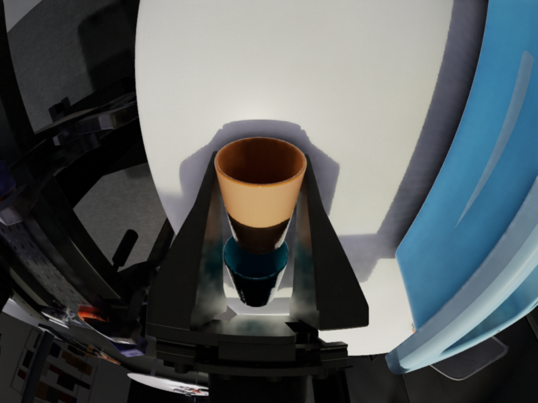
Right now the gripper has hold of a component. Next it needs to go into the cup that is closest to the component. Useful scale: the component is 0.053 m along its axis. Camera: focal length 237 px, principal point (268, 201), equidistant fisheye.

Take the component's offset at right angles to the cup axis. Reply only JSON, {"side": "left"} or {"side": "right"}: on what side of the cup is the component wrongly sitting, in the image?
{"side": "right"}
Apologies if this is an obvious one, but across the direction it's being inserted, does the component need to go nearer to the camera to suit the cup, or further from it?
nearer
